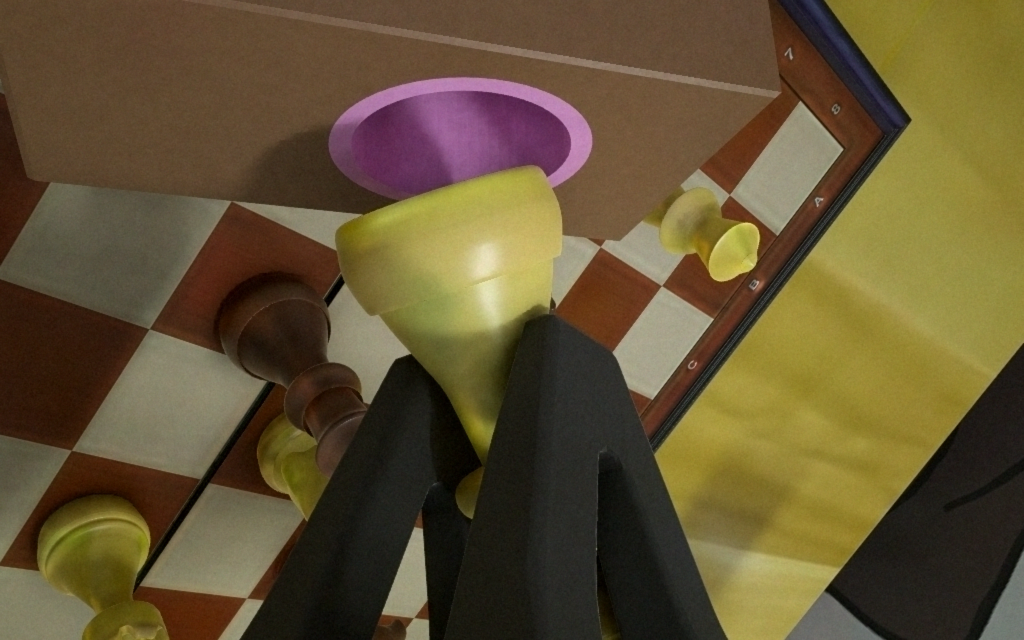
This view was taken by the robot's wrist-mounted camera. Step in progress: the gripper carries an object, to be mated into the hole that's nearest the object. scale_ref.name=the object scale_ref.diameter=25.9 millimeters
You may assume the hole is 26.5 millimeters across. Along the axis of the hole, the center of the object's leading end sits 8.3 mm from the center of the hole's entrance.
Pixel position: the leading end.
(437, 197)

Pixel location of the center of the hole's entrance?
(461, 150)

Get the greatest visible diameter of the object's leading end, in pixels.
220

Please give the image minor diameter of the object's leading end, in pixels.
17

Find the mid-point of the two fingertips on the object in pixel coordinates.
(503, 349)

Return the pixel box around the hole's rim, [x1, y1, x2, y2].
[350, 90, 570, 198]

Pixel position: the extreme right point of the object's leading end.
(541, 164)

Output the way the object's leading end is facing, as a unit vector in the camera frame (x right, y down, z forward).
[-0.31, -0.95, -0.07]

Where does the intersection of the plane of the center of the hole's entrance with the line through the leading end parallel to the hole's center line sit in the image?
(436, 133)

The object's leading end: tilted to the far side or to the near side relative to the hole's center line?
Near side

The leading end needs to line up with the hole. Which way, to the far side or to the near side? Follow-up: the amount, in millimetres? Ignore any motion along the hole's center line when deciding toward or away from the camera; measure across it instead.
4 mm to the far side

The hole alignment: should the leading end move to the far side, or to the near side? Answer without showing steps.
Far side

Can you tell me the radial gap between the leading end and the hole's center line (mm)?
5
